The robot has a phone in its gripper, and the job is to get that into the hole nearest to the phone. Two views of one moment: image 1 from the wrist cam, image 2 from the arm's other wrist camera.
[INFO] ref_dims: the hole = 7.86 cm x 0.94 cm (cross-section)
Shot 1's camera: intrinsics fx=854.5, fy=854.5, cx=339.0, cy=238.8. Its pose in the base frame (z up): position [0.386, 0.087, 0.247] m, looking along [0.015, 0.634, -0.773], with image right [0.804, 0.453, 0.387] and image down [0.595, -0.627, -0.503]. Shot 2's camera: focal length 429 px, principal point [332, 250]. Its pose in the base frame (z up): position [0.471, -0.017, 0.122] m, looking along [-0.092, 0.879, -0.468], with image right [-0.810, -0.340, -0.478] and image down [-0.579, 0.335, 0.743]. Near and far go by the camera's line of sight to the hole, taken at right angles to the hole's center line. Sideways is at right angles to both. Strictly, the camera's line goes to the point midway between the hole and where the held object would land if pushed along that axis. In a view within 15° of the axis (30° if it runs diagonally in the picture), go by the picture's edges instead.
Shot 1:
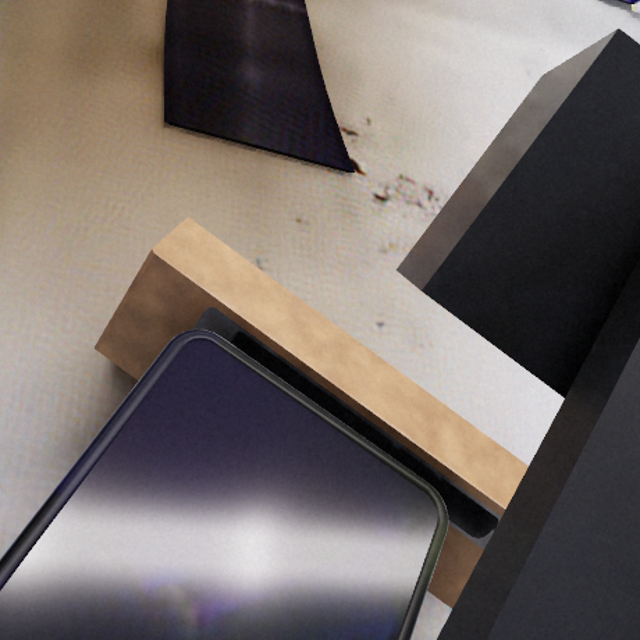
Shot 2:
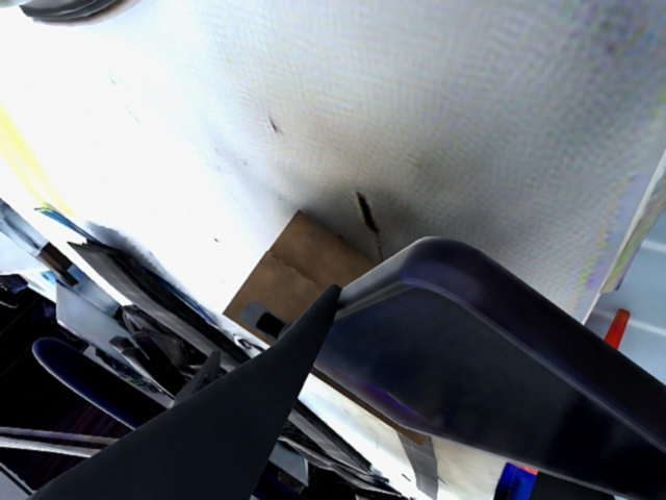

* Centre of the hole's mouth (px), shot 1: [359, 436]

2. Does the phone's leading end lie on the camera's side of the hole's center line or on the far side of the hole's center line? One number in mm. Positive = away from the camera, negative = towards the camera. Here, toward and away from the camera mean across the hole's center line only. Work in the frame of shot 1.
-2.7

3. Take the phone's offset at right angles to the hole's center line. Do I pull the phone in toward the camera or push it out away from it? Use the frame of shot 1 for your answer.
Push it out away from the camera, 2.7 mm.
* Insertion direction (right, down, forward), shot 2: [-0.16, 0.06, 0.99]
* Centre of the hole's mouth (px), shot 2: [325, 362]
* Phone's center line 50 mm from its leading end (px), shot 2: [379, 379]
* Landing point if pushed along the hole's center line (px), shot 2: [342, 375]
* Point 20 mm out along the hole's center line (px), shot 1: [335, 492]
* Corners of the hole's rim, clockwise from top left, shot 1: [237, 328], [502, 521], [478, 541], [220, 353]

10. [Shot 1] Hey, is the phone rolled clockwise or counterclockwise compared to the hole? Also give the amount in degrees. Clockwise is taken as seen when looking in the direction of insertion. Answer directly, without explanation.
Clockwise, 1°

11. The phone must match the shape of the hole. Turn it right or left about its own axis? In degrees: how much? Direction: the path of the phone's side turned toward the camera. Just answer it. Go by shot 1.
Left, 1°
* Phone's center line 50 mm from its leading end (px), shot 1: [220, 600]
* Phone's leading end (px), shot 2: [343, 376]
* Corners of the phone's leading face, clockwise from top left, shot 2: [291, 329], [404, 408], [396, 423], [281, 343]
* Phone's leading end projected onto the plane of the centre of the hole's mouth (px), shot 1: [323, 408]
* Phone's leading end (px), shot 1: [319, 415]

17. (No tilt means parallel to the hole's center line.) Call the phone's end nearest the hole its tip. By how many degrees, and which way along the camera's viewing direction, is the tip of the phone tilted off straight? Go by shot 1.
13° toward the camera

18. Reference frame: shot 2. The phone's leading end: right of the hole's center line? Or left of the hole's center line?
Right

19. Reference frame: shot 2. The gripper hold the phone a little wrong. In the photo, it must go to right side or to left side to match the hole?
Left side
